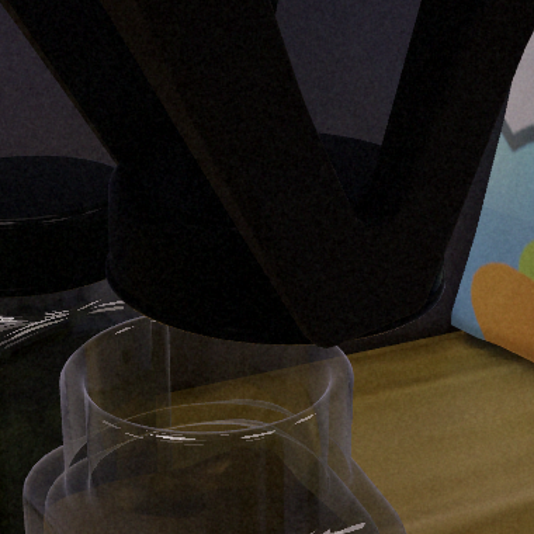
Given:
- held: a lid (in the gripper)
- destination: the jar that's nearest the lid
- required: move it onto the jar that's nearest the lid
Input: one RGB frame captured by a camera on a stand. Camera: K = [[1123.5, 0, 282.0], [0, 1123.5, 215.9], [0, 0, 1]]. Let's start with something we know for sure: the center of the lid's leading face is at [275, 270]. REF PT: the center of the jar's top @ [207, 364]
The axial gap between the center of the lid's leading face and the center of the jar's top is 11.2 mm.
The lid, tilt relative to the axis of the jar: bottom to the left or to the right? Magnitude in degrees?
Left, 2°
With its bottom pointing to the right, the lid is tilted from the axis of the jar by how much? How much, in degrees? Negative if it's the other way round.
-2
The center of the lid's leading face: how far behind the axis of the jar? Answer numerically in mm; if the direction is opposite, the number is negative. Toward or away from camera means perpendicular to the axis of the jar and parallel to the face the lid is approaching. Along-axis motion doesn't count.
4.6
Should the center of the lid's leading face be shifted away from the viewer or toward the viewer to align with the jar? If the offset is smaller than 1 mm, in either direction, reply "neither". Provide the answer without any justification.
Toward
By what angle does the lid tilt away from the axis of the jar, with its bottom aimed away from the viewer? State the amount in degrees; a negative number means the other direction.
1
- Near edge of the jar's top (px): [202, 442]
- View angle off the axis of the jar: 63°
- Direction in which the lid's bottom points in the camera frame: [-0.04, 0.94, 0.34]
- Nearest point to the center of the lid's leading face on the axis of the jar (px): [206, 284]
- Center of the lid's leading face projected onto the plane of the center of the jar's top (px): [274, 348]
